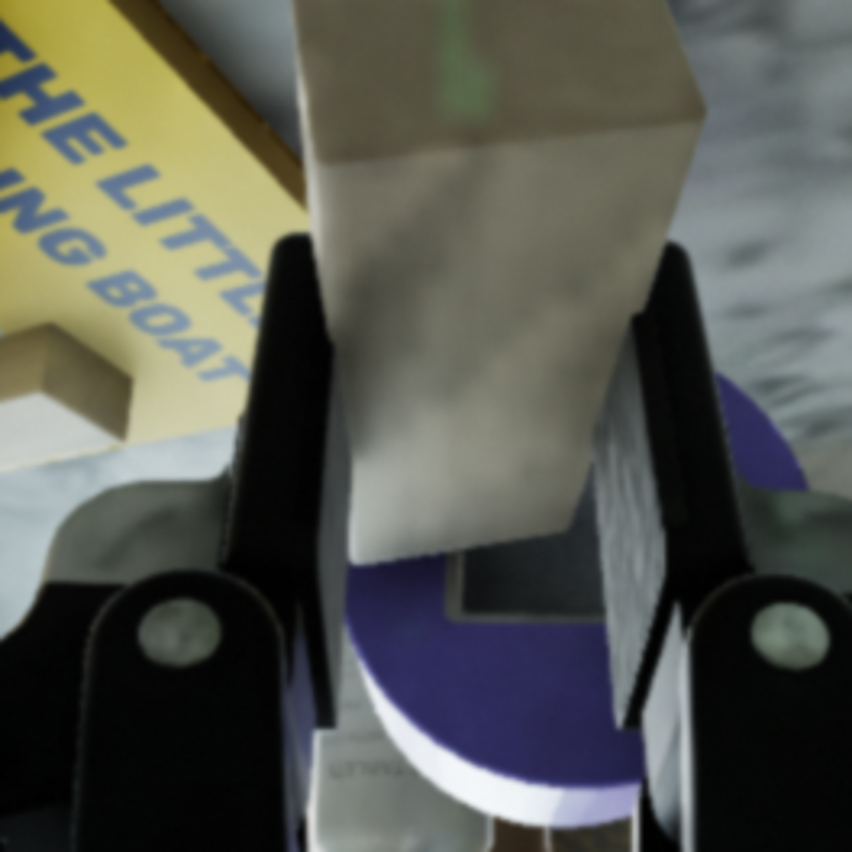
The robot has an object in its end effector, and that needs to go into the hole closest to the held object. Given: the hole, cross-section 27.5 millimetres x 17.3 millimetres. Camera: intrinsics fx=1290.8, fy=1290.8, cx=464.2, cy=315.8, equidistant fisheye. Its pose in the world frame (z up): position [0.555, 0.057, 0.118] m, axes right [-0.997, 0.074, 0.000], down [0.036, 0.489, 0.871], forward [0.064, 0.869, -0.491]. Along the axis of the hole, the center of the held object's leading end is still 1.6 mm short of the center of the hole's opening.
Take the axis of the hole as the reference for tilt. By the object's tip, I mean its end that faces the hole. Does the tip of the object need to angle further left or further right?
Further right
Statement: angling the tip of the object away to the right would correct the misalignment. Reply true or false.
true
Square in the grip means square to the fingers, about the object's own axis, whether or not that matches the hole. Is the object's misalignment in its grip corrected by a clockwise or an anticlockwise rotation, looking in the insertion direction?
Clockwise
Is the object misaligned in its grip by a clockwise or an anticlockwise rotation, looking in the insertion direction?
Anticlockwise
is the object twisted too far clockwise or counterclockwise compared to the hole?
counterclockwise
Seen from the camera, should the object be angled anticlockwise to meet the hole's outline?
No
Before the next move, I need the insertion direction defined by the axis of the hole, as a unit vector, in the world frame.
[0.06, 1.00, 0.00]
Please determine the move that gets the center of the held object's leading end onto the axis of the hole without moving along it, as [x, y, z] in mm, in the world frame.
[-14.9, 1.0, 5.8]
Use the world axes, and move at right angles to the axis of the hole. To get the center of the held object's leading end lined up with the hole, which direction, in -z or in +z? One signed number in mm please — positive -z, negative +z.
-5.8
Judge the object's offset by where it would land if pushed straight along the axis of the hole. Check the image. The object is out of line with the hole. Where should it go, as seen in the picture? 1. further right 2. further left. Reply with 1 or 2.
1
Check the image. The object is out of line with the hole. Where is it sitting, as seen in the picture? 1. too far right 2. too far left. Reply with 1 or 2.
2
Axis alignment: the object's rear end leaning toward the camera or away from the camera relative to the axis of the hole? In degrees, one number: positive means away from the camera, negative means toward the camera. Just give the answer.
1
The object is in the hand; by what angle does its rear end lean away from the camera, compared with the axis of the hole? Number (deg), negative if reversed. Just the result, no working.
1
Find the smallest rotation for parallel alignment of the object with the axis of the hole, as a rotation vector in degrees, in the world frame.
[0, 0, 3]
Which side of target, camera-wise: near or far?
Far.
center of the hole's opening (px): (581, 542)
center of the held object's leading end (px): (450, 490)
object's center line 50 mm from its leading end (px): (474, 253)
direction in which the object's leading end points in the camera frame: [-0.05, 0.50, 0.87]
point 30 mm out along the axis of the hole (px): (605, 434)
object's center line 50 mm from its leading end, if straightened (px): (437, 257)
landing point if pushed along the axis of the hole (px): (450, 495)
